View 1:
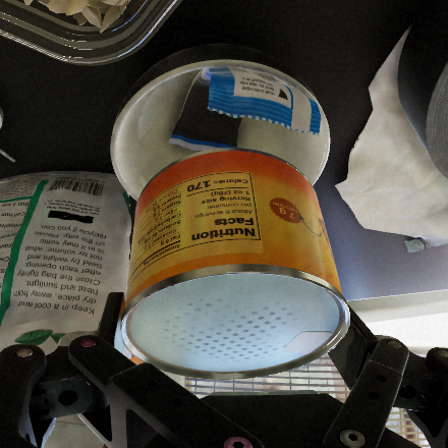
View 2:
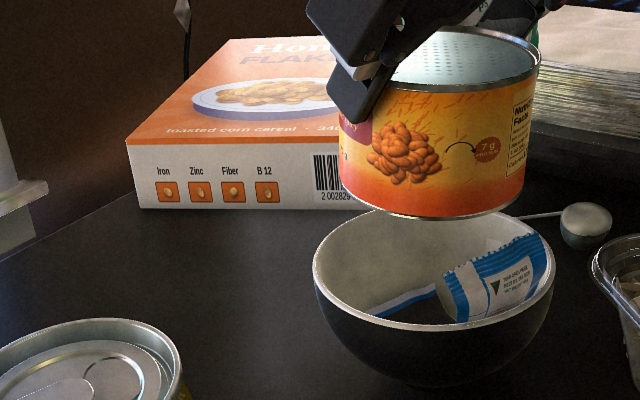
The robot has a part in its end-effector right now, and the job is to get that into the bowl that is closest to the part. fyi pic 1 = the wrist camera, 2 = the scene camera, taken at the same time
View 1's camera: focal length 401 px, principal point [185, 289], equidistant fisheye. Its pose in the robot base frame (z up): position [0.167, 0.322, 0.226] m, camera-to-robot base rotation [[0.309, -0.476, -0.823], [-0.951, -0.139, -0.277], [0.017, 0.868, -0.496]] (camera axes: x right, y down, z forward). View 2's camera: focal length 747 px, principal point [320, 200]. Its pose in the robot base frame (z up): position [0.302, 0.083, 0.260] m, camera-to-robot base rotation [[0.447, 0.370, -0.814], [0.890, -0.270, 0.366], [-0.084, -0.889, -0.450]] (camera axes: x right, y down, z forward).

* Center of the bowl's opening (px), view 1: [222, 158]
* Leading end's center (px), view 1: [227, 221]
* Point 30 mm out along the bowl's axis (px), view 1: [226, 200]
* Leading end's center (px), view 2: [429, 176]
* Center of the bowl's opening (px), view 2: [431, 255]
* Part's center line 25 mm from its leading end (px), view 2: [432, 125]
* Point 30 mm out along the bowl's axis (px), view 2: [429, 201]
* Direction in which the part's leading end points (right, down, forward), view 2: [0.02, 0.88, 0.48]
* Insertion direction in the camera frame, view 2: [0.08, 0.89, 0.45]
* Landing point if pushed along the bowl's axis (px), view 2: [431, 255]
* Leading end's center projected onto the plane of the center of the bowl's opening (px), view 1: [220, 159]

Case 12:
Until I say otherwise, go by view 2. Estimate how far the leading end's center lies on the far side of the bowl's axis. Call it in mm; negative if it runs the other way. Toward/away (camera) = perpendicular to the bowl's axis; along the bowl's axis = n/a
0.5

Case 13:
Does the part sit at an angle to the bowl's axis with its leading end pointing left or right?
Left

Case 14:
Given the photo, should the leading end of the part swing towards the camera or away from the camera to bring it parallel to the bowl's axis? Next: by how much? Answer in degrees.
1° towards

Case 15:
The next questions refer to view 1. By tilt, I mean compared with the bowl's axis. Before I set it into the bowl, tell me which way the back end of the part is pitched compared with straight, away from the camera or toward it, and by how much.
Toward the camera by 4°
